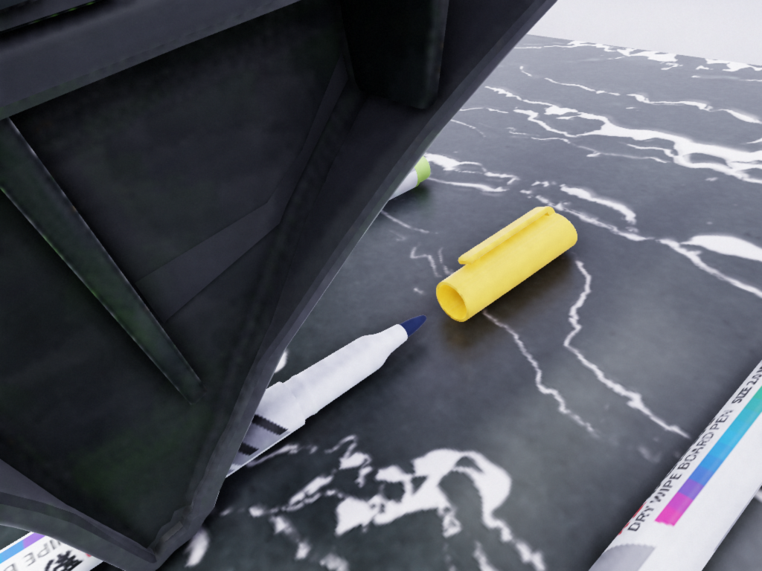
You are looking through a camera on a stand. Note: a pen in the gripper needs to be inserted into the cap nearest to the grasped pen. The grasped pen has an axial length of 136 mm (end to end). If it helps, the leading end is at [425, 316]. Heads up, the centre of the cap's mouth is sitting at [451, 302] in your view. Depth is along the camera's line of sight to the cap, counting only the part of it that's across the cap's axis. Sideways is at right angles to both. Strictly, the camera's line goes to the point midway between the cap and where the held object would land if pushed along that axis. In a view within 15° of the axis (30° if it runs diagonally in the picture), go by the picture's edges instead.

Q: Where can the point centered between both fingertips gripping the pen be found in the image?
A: [207, 470]

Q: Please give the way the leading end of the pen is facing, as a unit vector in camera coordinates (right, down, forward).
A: [0.77, -0.44, 0.47]

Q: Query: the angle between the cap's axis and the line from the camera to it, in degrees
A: 58°

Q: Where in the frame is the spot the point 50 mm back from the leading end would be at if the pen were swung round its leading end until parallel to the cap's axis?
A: [235, 447]

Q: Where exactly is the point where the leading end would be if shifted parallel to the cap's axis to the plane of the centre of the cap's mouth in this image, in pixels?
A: [446, 302]

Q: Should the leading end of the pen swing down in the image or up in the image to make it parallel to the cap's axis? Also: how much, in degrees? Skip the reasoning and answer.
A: up, 1°

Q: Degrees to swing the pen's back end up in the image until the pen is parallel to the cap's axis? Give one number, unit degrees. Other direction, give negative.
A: -1

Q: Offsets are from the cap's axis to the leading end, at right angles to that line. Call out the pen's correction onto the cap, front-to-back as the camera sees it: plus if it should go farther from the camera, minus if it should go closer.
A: -2 mm

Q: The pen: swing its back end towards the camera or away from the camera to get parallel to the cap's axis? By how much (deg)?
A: away, 2°

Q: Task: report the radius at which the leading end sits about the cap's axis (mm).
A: 2 mm
